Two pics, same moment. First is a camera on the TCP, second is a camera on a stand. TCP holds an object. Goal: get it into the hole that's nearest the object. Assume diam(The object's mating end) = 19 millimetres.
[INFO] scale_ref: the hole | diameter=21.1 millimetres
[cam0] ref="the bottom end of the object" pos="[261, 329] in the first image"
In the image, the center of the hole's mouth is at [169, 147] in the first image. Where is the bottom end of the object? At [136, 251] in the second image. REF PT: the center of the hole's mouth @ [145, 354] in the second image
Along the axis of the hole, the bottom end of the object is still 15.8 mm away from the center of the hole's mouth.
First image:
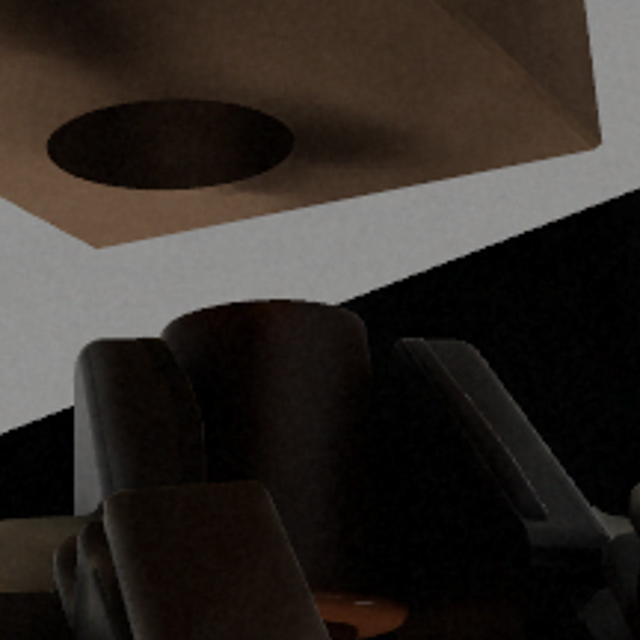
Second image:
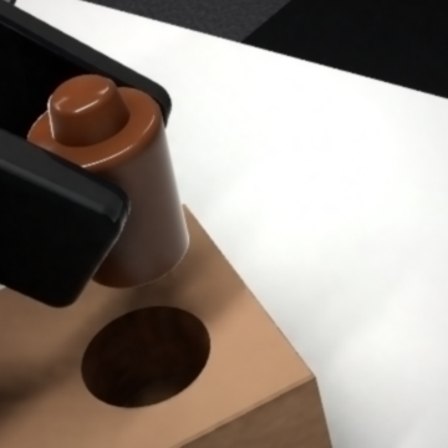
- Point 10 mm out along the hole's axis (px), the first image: [173, 258]
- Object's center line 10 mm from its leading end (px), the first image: [270, 448]
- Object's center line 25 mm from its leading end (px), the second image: [90, 119]
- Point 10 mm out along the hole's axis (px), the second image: [129, 311]
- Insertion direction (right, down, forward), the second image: [0.20, 0.74, 0.64]
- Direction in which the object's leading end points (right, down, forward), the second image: [0.20, 0.76, 0.62]
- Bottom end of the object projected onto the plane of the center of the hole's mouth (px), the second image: [160, 320]
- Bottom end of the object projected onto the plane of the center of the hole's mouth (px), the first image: [252, 152]
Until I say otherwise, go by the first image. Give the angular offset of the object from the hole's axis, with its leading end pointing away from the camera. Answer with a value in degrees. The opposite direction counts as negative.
0
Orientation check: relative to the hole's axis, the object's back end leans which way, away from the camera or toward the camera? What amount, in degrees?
0°
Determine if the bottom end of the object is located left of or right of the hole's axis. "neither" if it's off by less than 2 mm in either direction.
Right
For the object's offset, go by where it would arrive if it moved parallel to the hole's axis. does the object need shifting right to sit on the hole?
no
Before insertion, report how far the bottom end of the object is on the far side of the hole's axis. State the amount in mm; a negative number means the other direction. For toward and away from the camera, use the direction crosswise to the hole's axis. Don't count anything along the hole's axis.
2.0
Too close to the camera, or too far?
Too far.
